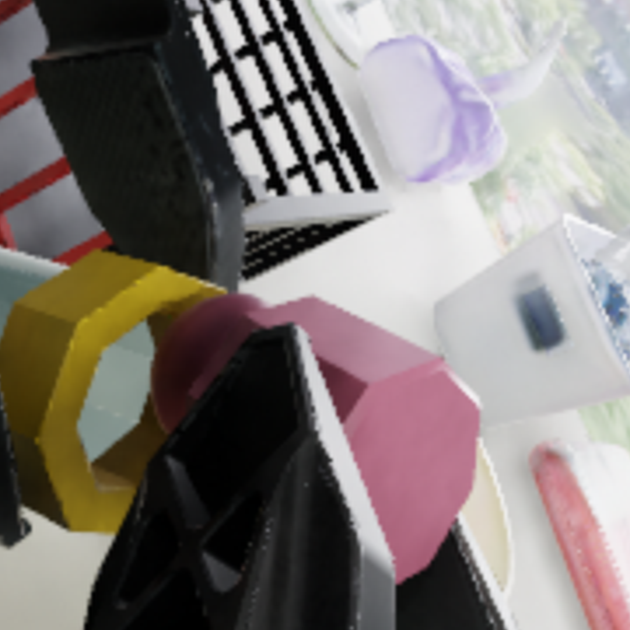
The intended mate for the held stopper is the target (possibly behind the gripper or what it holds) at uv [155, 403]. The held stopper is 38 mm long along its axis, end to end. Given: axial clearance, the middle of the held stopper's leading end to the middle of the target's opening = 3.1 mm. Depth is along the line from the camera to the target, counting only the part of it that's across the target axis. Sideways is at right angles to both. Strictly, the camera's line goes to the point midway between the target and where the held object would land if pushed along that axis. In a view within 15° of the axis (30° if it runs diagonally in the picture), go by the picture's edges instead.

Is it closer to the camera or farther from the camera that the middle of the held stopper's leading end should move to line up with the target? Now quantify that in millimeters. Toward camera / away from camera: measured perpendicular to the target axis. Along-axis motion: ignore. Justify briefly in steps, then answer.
Leading end at (206, 360), target at (155, 403)
Gap along the axis ≈ 3.1 mm
Pushed straight in, it lands at (190, 354)
Its miss has a component of 16.4 px farther from the camera
Scale that way ≈ 4.97 px/mm
Offset = 16.4 / 4.97 = 3.3 mm
=> 3.3 mm closer
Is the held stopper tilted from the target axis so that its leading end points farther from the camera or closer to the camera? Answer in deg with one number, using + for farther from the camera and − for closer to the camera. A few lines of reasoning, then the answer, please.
If it were straight, the held stopper would be seen about 48° from end-on
It's seen about 43° from end-on
Its rear end leans 48 - 43 = 5° closer to the camera, so its leading end points farther from the camera
=> 5
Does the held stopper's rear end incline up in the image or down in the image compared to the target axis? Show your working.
Leading end at (206, 360)
30 mm back along its center line: (355, 454)
If it were straight, that would be at (383, 418)
The difference has a component of 43.5 px down in the image
At about 8.78 px/mm, that's 43.5 / 8.78 = 5.0 mm
Its rear end leans asin(5.0 / 30) = 10° that way, so its leading end points up in the image
=> Down
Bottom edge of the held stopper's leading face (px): (173, 427)
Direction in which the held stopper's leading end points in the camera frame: [-0.66, -0.19, 0.72]
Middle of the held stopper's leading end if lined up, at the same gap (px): (171, 409)
